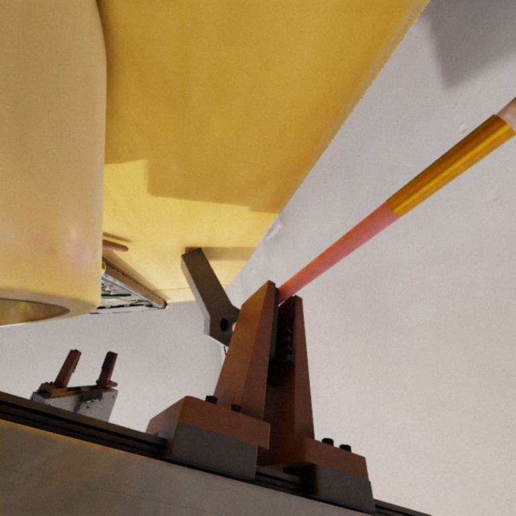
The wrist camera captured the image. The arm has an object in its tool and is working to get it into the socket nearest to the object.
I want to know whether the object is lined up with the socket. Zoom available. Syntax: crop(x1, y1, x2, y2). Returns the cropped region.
crop(180, 270, 280, 370)
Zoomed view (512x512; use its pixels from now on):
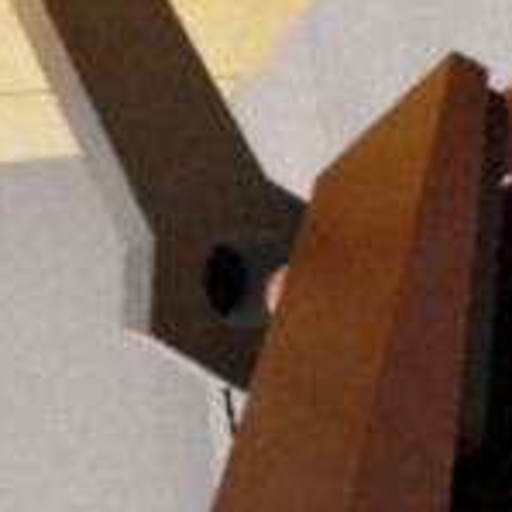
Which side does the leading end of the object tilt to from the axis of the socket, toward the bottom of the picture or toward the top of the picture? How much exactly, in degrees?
Unclear from this view: probably between 0.0° and 79.0° down. I'd look again from closer, or from another side.
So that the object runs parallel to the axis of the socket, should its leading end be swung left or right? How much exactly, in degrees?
Unclear from this view: somewhere between 46.0° left and 33.0° right. A closer look or another angle would help.
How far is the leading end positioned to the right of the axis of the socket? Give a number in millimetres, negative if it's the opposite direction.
+3.4
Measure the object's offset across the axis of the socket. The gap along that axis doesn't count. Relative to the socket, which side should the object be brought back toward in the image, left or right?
Left
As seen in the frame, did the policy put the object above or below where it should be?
Below
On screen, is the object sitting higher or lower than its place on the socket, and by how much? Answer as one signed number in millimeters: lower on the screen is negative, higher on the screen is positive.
-3.1 mm
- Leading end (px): (283, 303)
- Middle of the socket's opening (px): (248, 277)
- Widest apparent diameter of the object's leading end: 50 px
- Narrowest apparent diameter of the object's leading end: 41 px
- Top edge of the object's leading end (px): (279, 279)
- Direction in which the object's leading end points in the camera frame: [-0.54, 0.55, 0.64]
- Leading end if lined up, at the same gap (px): (257, 277)
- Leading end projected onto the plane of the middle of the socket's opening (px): (273, 302)
